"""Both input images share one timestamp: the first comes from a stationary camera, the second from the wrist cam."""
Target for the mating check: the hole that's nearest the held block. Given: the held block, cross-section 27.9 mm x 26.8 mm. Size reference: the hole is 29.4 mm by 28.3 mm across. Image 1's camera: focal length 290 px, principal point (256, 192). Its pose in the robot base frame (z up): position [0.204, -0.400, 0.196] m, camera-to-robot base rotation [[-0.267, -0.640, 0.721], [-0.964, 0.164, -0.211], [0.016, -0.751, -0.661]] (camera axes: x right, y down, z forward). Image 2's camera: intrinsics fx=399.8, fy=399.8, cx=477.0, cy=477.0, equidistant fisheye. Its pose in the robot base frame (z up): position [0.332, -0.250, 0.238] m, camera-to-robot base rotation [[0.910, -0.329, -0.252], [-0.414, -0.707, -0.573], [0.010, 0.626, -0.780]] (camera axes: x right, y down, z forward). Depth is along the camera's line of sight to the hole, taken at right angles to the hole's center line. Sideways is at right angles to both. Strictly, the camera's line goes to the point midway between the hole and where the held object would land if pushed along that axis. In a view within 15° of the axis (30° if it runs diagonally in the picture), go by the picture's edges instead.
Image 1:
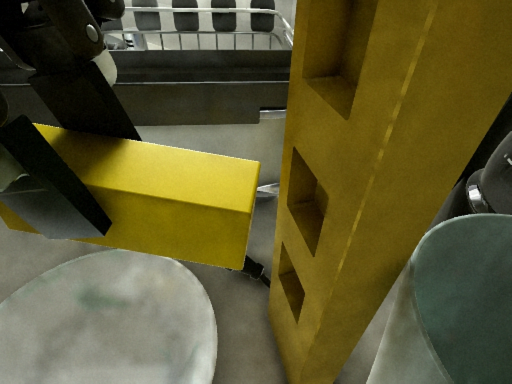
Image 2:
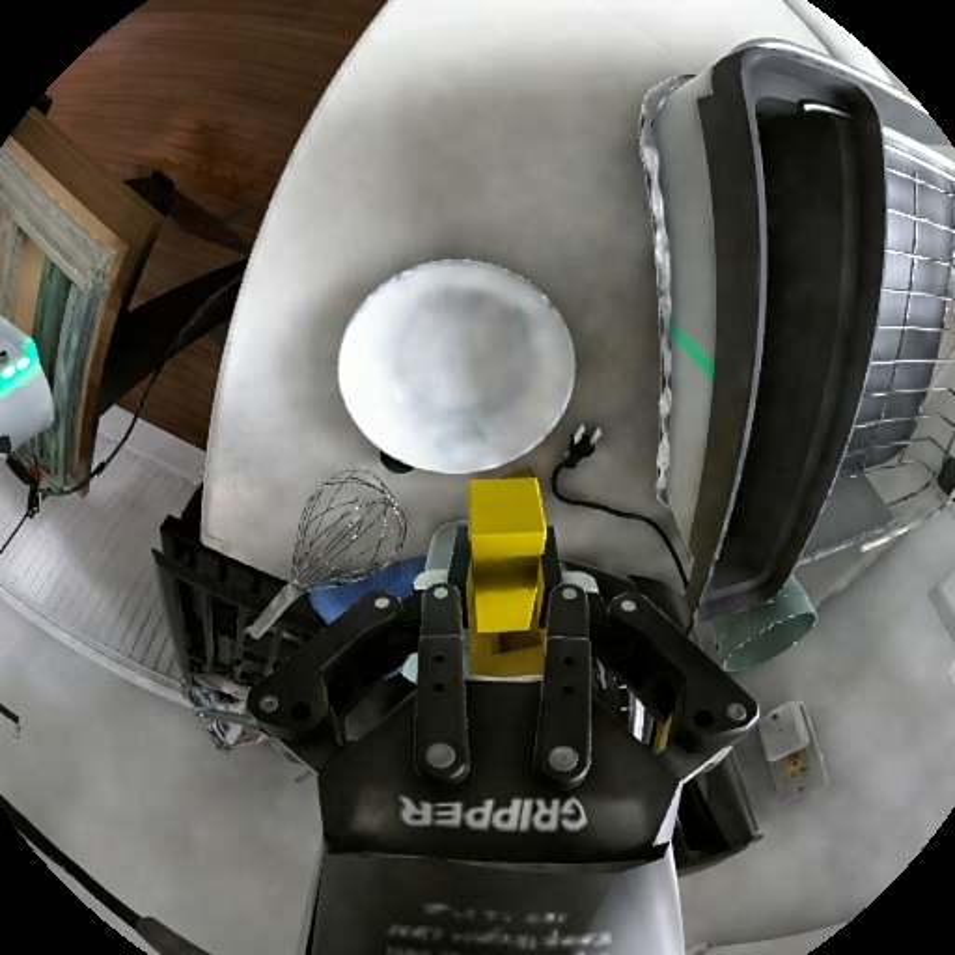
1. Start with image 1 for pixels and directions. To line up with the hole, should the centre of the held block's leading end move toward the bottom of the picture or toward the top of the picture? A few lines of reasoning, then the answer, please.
Leading end at (252, 216), hole at (303, 201)
Gap along the axis ≈ 18.8 mm
Pushed straight in, it lands at (303, 206)
Its miss has a component of 4.6 px toward the bottom of the picture
Scale that way ≈ 2.83 px/mm
Offset = 4.6 / 2.83 = 1.6 mm
=> Up

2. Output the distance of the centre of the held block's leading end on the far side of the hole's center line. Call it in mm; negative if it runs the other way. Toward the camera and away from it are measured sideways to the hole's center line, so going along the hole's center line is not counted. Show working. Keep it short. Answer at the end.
Image 1: leading end at (252, 216), hole at (303, 201)
Image 2: leading end at (501, 608), hole at (514, 627)
Let g be the gap along the axis, d the offset away from image 1's camera, and s the offset downward in image 1
s ≈ 1.6 mm
In image 1 it looks 18.0 mm out along the axis: 0.93 g + 0.36 d = 18.0
In image 2 it looks 0.8 mm across the axis (right is positive): 0.95 d - 0.31 s = 0.8
Solving: g = 18.8 mm, d = 1.4 mm
=> +1.4

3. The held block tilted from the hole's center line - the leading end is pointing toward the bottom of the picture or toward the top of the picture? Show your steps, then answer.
Leading end at (252, 216)
50 mm back along its center line: (109, 191)
If it were straight, that would be at (94, 245)
The difference has a component of 53.3 px toward the top of the picture
At about 3.06 px/mm, that's 53.3 / 3.06 = 17.4 mm
Its rear end leans asin(17.4 / 50) = 20° that way, so its leading end points toward the bottom of the picture
=> Down

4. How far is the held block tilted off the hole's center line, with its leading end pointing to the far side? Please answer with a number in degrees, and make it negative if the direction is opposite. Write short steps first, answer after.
If it were straight, the held block would be seen about 79° from end-on
It's seen about 91° from end-on
Its rear end leans 91 - 79 = 12° to the far side, so its leading end points to the near side
=> -12

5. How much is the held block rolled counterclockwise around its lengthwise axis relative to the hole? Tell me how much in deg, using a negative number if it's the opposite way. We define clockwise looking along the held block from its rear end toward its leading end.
0
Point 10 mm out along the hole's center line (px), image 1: (276, 206)
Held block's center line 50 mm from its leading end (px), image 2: (503, 555)
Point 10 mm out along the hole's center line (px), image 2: (507, 619)
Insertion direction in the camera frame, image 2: [0.41, 0.71, 0.57]
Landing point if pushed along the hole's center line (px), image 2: (513, 624)

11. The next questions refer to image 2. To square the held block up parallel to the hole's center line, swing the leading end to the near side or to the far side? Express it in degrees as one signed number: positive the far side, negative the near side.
-17

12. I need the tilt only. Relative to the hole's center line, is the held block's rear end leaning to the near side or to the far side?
Near side
